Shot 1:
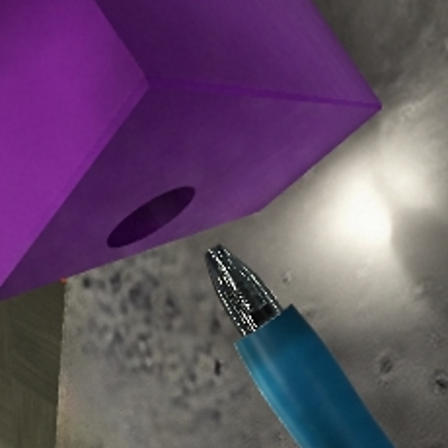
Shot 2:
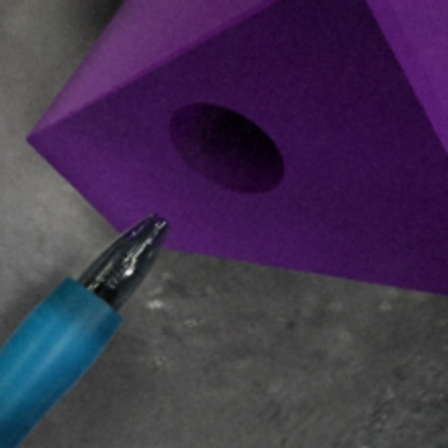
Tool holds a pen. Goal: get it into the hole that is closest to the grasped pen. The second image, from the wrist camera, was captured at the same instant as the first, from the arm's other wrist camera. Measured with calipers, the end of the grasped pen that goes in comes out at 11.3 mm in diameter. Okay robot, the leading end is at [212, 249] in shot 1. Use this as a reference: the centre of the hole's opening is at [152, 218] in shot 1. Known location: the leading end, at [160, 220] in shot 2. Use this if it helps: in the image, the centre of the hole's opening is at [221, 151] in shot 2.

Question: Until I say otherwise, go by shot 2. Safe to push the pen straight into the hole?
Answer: Not yet. Shift the pen 4.7 mm closer to the camera. Then guide it straight in.
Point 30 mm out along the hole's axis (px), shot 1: [281, 405]
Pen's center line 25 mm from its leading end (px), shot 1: [315, 400]
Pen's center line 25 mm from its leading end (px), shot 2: [32, 372]
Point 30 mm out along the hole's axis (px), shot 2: [41, 360]
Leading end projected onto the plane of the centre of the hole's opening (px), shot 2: [205, 168]
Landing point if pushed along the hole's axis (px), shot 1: [181, 204]
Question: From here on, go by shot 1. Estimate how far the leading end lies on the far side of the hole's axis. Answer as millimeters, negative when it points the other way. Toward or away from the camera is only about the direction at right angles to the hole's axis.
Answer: +2.1
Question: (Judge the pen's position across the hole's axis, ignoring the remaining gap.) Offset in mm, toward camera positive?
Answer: -2.1 mm
